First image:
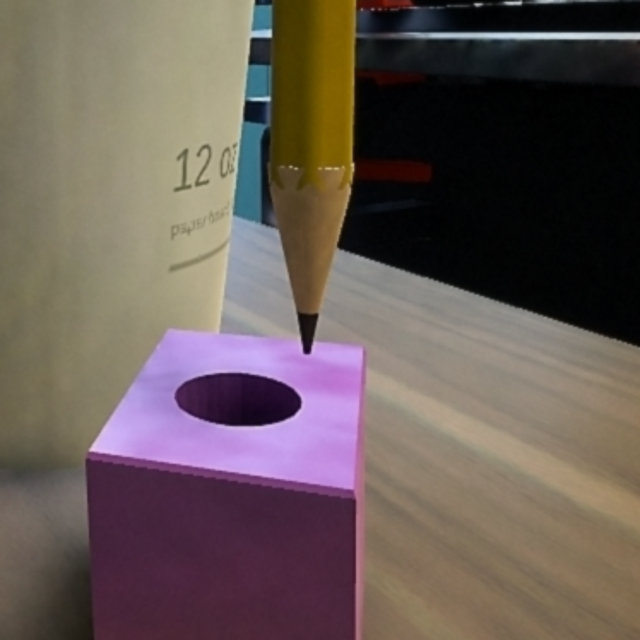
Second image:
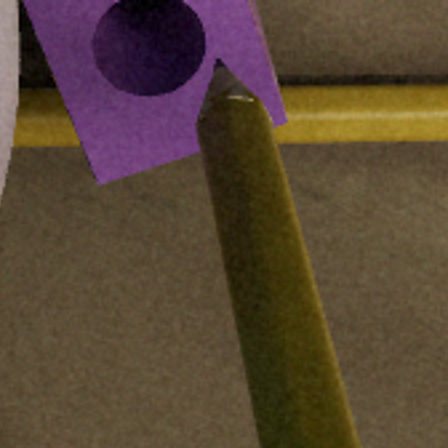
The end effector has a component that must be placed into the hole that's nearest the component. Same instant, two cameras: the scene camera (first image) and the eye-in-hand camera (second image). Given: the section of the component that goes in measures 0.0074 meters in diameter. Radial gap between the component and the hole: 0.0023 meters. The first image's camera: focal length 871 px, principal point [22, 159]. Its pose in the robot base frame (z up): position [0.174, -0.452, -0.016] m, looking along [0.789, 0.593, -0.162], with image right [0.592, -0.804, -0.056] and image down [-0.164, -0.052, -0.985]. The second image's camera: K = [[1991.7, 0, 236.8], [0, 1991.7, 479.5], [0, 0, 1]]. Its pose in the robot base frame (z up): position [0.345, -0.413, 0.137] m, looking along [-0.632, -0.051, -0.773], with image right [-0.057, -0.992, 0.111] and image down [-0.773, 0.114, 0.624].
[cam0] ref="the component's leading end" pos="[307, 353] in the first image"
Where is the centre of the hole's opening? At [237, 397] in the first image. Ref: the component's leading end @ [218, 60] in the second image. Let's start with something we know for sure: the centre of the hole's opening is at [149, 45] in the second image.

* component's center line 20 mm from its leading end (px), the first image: [310, 136]
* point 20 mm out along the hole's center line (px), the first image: [233, 196]
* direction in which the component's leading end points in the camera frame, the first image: [0.02, 0.99, 0.10]
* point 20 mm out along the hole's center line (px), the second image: [165, 139]
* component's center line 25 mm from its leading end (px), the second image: [243, 167]
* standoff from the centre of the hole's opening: 5.7 mm
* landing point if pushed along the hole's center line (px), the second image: [212, 35]
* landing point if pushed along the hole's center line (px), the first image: [307, 411]

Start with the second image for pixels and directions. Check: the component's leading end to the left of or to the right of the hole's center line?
right

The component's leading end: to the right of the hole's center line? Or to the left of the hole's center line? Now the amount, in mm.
6.7 mm right

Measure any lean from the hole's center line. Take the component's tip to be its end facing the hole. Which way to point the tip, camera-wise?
Toward the camera.

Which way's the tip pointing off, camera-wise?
Away from the camera.
